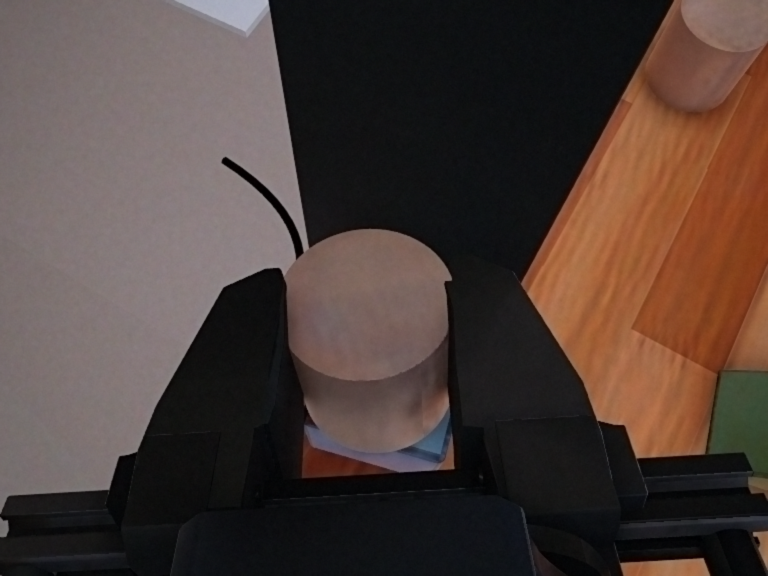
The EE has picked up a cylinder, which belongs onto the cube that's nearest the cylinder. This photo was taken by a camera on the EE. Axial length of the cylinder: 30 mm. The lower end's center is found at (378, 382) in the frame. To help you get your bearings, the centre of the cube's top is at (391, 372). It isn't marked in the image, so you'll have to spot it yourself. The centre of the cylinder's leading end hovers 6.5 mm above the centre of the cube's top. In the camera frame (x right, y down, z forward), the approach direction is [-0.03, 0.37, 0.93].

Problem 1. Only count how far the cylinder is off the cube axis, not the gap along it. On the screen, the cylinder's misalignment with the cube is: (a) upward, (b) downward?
(b) downward
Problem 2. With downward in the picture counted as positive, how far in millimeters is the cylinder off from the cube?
+3.8 mm
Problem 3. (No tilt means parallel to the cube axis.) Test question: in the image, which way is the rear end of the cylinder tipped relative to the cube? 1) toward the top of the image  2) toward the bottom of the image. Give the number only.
1
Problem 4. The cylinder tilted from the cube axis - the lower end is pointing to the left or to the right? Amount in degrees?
5° right
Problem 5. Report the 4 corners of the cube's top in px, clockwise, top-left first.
(341, 287), (479, 325), (445, 464), (297, 422)
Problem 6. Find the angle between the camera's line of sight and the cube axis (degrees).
15
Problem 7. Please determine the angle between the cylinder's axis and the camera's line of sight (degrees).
27
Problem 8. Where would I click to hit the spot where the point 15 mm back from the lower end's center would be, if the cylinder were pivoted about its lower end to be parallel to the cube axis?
(379, 360)
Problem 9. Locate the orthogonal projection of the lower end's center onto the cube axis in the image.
(392, 363)
